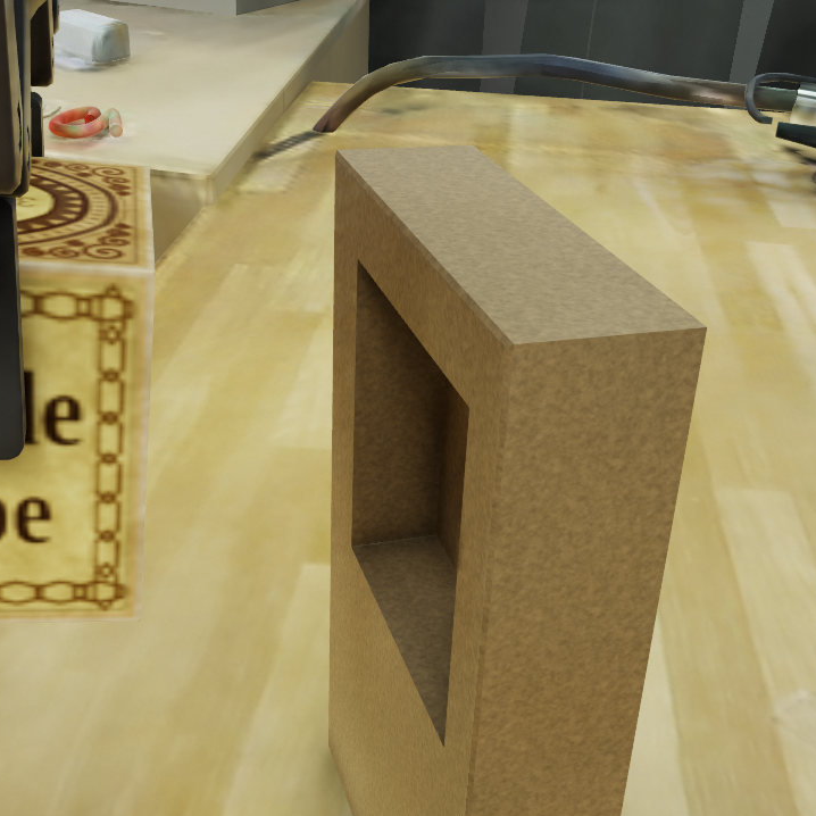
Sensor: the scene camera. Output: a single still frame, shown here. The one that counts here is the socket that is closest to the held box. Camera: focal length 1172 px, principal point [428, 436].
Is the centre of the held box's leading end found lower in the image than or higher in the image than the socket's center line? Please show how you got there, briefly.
Leading end at [145, 380], socket at [398, 491]
Gap along the axis ≈ 39.6 mm
Pushed straight in, it lands at [367, 360]
Its miss has a component of 132.9 px up in the image
Scale that way ≈ 5.64 px/mm
Offset = 132.9 / 5.64 = 23.6 mm
Final answer: higher
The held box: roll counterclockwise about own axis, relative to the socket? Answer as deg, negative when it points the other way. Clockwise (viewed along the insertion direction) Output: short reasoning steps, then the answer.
Across its leading end, its midline runs from [139, 529] to [152, 211]
Matched to the socket, that would run from [139, 528] to [152, 212]
So it's rolled about 1° counterclockwise
Final answer: 1
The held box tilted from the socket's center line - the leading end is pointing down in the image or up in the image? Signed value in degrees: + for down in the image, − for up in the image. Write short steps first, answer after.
Leading end at [145, 380]
10 mm back along its center line: [85, 378]
If it were straight, that would be at [85, 386]
The difference has a component of 7.8 px up in the image
At about 5.89 px/mm, that's 7.8 / 5.89 = 1.3 mm
Its rear end leans asin(1.3 / 10) = 7° that way, so its leading end points down in the image
Final answer: 7
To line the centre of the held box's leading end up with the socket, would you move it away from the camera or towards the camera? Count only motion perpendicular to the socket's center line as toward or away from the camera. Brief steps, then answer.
Leading end at [145, 380], socket at [398, 491]
Gap along the axis ≈ 39.6 mm
Pushed straight in, it lands at [367, 360]
Its miss has a component of 17.3 px away from the camera
Scale that way ≈ 1.44 px/mm
Offset = 17.3 / 1.44 = 12.0 mm
Final answer: towards
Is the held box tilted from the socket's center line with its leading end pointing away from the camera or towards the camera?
towards
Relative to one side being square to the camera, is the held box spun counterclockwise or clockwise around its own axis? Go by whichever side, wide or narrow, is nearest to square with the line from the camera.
clockwise
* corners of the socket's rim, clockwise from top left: [357, 258], [469, 407], [444, 748], [351, 547]
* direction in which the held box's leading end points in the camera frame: [0.97, 0.03, 0.26]
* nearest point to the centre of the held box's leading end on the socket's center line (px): [165, 520]
